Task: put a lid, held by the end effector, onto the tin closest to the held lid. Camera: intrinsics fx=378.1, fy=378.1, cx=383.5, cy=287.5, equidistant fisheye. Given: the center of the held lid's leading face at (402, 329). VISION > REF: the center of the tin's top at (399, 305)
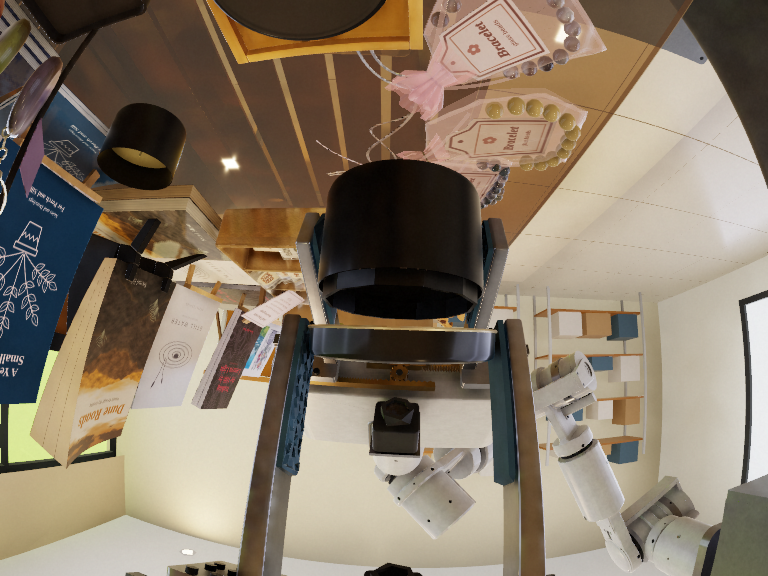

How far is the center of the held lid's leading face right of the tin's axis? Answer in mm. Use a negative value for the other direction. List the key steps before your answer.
Leading end at (402, 329), tin at (399, 305)
Gap along the axis ≈ 10.1 mm
Pushed straight on, it lands at (403, 301)
Its miss has a component of 4.1 px right
Scale that way ≈ 2.67 px/mm
Offset = 4.1 / 2.67 = 1.5 mm
Answer: 1.5

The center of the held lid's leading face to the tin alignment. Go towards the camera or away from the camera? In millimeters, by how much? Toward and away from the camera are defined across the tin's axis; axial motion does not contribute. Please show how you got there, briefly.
Leading end at (402, 329), tin at (399, 305)
Gap along the axis ≈ 10.1 mm
Pushed straight on, it lands at (403, 301)
Its miss has a component of 4.5 px towards the camera
Scale that way ≈ 0.6 px/mm
Offset = 4.5 / 0.6 = 7.5 mm
Answer: Away, 7.5 mm

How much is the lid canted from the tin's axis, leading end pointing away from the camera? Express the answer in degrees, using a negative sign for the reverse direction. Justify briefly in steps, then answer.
If it were straight, the lid would be seen about 81° from end-on
It's seen about 89° from end-on
Its rear end leans 89 - 81 = 8° away from the camera, so its leading end points towards the camera
Answer: -8

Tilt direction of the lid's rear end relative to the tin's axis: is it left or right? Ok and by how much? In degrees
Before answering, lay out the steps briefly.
Leading end at (402, 329)
10 mm back along its center line: (401, 356)
If it were straight, that would be at (401, 356)
The difference has a component of 0.5 px right
At about 2.81 px/mm, that's 0.5 / 2.81 = 0.2 mm
Its rear end leans asin(0.2 / 10) = 1° that way, so its leading end points left
Answer: Right, 1 deg
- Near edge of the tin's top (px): (400, 284)
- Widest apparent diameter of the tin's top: 154 px
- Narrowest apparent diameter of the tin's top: 34 px
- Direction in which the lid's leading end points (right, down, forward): [0.03, -0.99, 0.13]
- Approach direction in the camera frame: [0.05, -0.96, 0.26]
